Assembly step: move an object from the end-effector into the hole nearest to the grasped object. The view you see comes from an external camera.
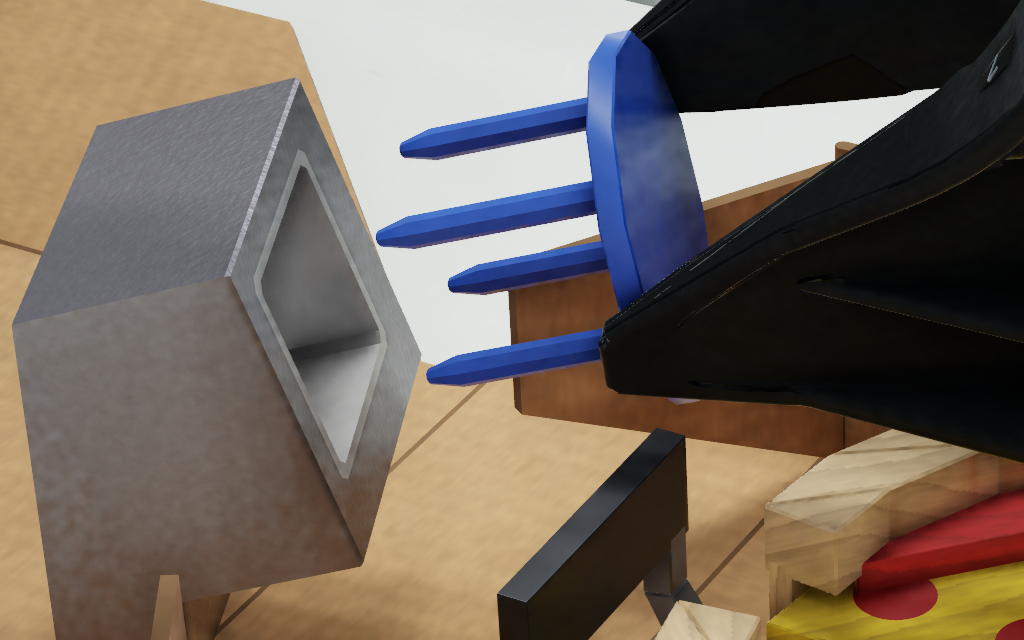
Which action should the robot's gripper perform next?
Tilt the object's rear end 3° toward the viewer, pivoting on its leading end. Move the object 4.2 mm toward the bottom of the picture and 2.6 mm away from the viewer. Then guide it straight in.
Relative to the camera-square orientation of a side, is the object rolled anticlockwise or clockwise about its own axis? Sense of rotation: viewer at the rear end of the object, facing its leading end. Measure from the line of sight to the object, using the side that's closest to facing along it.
Anticlockwise
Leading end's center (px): x=414, y=263
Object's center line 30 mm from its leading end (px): x=612, y=225
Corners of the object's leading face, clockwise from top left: x=399, y=138, x=452, y=288, x=429, y=389, x=373, y=236
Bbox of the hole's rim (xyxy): [258, 159, 382, 469]
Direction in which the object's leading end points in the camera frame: [-0.95, 0.18, 0.25]
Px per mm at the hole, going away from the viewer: 2.4
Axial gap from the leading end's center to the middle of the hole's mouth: 16.4 mm
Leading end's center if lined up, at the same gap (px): x=426, y=290
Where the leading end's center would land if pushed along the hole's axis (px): x=310, y=286
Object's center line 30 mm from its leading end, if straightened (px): x=608, y=219
